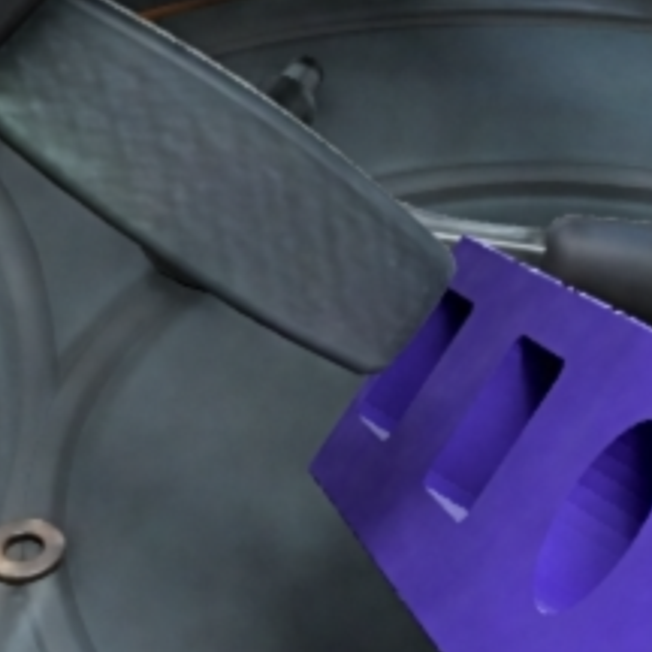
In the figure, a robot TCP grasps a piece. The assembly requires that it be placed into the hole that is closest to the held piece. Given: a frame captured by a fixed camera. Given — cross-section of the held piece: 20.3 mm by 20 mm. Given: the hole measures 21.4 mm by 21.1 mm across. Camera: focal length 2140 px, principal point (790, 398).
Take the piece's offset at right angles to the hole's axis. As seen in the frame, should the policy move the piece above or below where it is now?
Below

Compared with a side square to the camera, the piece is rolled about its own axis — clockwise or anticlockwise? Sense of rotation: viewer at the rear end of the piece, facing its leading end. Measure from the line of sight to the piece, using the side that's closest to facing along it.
Clockwise

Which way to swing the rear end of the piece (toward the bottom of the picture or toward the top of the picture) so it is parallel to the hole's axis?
Down

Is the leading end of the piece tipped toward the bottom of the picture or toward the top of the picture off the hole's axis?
Down

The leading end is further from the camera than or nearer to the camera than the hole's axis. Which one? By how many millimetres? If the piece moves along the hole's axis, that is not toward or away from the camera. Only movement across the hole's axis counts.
Further, 4 mm

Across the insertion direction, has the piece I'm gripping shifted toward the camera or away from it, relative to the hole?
It has shifted away from the camera.

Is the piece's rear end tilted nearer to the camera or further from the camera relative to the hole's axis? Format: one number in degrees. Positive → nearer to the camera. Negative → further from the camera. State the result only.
0
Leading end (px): (416, 316)
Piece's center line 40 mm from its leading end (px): (108, 104)
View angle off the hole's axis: 73 degrees
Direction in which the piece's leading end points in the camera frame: [0.74, 0.54, 0.40]
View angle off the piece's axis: 76 degrees
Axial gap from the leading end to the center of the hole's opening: 13 mm
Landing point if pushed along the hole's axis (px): (510, 377)
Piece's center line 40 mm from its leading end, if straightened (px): (102, 112)
